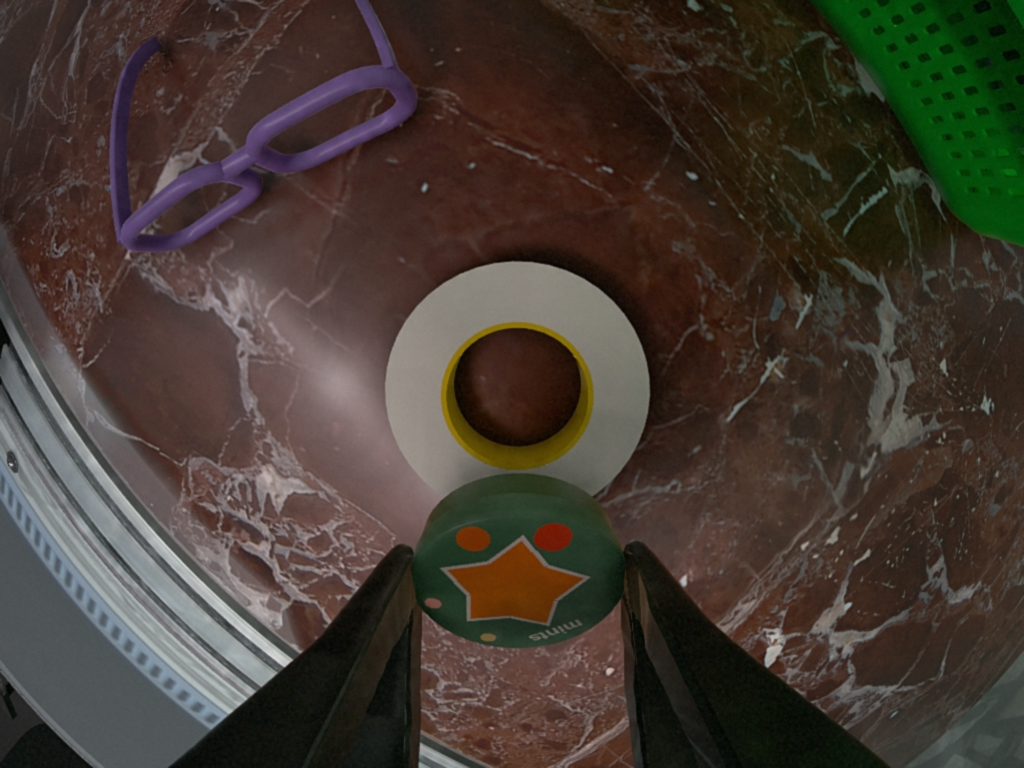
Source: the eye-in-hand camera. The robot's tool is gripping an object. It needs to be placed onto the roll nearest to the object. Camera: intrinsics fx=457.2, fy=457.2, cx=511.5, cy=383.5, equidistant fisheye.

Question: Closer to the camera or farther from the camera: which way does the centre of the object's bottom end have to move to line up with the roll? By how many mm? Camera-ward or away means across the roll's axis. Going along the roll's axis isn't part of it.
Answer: 30.9 mm closer
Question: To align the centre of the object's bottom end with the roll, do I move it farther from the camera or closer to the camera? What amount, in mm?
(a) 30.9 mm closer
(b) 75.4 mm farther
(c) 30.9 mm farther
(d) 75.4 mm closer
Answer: a
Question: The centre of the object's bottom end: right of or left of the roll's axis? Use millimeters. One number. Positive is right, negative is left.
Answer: +0.6
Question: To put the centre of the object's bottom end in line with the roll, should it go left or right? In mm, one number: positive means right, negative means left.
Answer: -0.6
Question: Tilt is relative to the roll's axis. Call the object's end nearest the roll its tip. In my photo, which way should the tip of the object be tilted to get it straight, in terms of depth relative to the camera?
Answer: Away from the camera
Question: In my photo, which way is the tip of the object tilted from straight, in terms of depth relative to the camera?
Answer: Toward the camera
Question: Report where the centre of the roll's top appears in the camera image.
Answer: (517, 399)
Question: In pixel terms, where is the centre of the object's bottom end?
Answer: (518, 546)
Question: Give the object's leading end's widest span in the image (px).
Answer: 189
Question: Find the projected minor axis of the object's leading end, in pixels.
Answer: 132
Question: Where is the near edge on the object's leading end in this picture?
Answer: (519, 470)
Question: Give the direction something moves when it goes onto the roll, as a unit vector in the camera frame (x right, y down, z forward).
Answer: [0.02, -0.22, 0.98]
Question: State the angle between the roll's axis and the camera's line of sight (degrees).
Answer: 15
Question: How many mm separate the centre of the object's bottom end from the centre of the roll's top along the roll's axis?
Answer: Can't tell exactly when looking along the axis: probably 17 to 31 mm. A look from the side would settle it.
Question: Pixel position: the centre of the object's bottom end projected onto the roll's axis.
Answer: (516, 425)
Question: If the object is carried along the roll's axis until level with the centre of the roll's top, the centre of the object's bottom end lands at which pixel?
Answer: (518, 503)
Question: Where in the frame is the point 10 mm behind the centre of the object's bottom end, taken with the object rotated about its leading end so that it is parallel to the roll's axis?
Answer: (517, 570)
